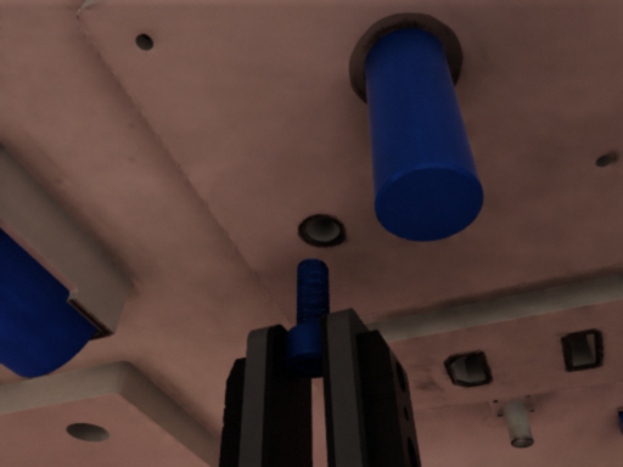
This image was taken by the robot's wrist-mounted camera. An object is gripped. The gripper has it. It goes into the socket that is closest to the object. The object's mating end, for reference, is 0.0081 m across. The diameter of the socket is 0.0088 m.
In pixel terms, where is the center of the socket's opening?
[322, 231]
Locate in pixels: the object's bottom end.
[312, 268]
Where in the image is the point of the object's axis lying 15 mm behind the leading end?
[313, 317]
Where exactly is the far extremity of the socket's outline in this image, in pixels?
[322, 243]
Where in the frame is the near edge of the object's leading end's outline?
[313, 258]
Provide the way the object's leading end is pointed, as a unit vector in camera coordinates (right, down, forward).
[0.00, -0.75, 0.66]
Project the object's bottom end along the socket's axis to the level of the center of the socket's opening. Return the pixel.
[313, 249]
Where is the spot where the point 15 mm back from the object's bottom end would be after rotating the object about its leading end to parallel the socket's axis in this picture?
[311, 315]
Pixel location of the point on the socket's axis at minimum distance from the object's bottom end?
[322, 250]
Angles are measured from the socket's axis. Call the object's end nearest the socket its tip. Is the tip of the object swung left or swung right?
It's swung left.
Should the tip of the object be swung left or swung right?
It should be swung right.
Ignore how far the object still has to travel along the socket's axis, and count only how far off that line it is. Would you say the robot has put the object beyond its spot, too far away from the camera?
Yes
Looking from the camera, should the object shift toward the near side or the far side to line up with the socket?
Near side
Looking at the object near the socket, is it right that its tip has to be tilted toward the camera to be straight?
No
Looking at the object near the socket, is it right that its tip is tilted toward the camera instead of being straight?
Yes
